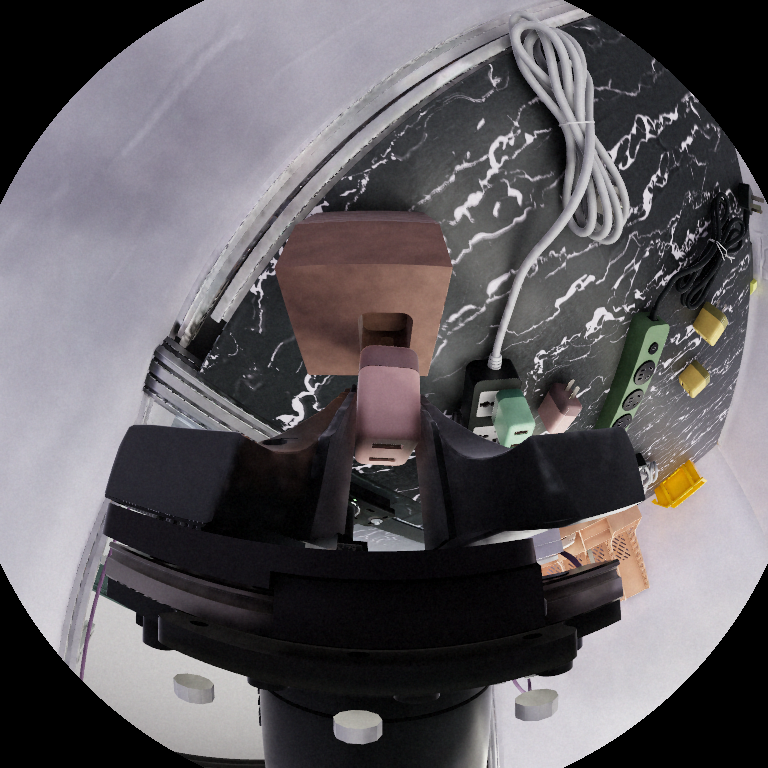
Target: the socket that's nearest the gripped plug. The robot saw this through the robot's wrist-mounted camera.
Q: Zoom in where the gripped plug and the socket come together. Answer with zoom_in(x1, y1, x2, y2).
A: zoom_in(250, 270, 470, 490)
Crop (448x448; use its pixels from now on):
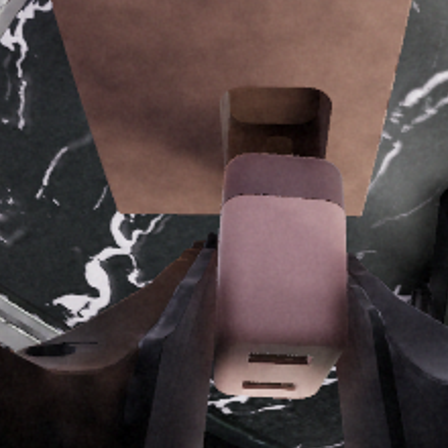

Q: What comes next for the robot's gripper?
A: Twist the gripped plug 6.0° counterclockwise, as seen from its tail end. Then push it straight in.

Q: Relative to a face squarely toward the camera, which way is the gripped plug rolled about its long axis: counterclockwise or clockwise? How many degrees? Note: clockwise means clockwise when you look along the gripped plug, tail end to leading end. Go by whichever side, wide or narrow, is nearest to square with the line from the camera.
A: 6.8° clockwise

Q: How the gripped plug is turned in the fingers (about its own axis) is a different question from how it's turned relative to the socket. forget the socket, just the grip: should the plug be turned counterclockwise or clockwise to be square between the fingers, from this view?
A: counterclockwise

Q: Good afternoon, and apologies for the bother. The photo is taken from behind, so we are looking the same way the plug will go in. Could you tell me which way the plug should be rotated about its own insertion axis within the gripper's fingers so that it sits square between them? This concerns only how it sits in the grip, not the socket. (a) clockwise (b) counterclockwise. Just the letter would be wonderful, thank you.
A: b
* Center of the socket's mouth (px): (274, 143)
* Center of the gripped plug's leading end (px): (276, 153)
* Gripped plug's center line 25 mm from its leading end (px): (275, 232)
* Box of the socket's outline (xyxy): [218, 86, 334, 190]
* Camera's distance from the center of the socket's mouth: 16.1 cm
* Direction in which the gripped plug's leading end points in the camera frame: [0.01, -0.84, 0.54]
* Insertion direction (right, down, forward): [0.00, -0.85, 0.53]

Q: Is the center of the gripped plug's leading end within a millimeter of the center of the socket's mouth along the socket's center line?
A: No
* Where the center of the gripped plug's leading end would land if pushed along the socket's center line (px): (276, 144)
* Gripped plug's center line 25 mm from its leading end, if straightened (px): (276, 232)
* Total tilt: 0.6°
